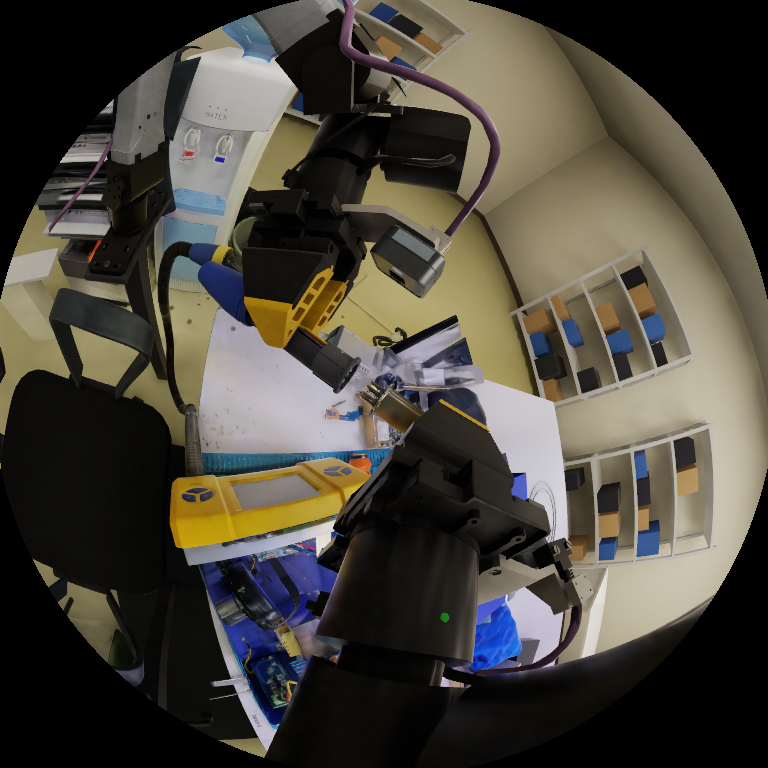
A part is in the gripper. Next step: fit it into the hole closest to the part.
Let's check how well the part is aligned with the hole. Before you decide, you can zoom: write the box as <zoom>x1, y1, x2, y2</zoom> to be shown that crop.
<zoom>300, 330, 420, 450</zoom>
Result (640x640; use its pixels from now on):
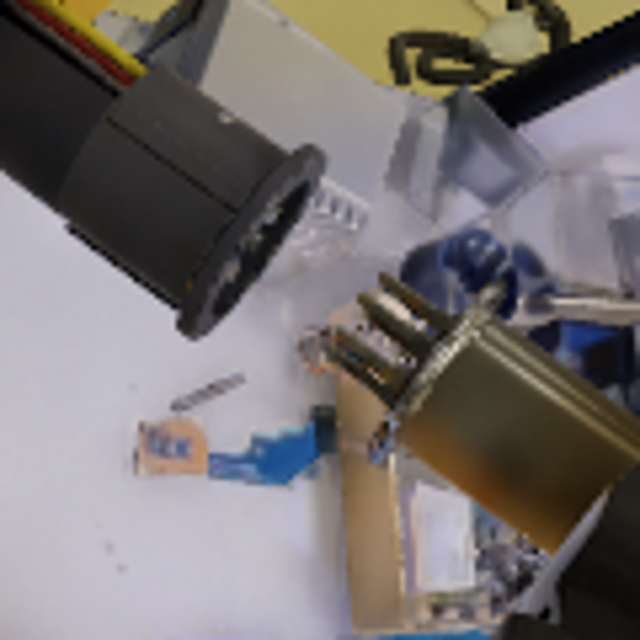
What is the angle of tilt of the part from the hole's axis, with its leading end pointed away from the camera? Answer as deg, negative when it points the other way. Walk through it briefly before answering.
If it were straight, the part would be seen about 86° from end-on
It's seen about 80° from end-on
Its tail end leans 86 - 80 = 6° towards the camera, so its leading end points away from the camera
Answer: 6
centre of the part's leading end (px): [355, 312]
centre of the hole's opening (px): [260, 248]
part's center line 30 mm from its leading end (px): [542, 449]
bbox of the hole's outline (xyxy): [211, 181, 309, 315]
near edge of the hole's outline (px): [250, 241]
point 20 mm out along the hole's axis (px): [386, 339]
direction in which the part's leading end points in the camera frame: [-0.80, -0.58, 0.13]
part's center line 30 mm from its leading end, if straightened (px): [543, 447]
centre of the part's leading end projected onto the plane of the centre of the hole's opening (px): [265, 246]
